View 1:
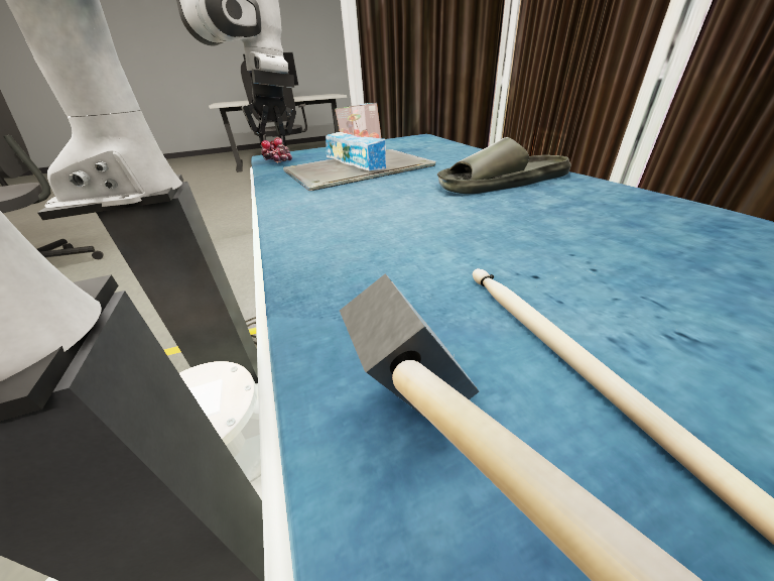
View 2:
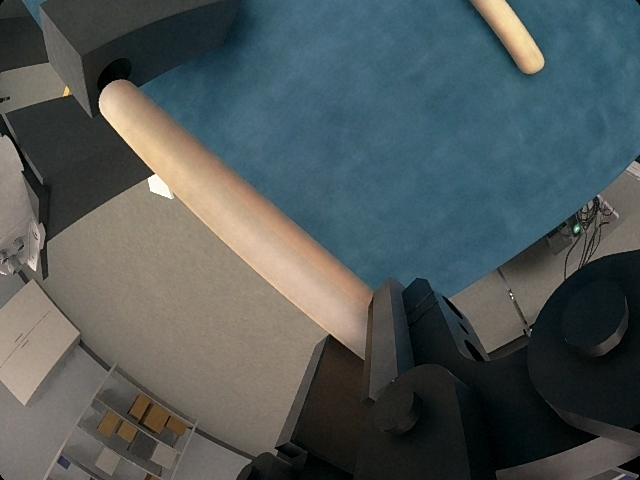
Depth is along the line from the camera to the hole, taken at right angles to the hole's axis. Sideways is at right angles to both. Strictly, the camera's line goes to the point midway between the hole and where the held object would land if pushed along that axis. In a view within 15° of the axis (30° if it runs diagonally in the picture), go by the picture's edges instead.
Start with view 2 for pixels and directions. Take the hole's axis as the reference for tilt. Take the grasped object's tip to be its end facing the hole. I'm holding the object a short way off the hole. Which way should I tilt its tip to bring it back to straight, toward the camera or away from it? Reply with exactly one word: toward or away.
toward
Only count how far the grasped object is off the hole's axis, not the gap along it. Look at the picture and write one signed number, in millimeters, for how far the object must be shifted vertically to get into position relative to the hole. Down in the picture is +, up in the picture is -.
-4.8 mm
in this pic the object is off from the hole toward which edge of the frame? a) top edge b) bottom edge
b
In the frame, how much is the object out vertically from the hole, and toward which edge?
4.8 mm, toward the bottom edge
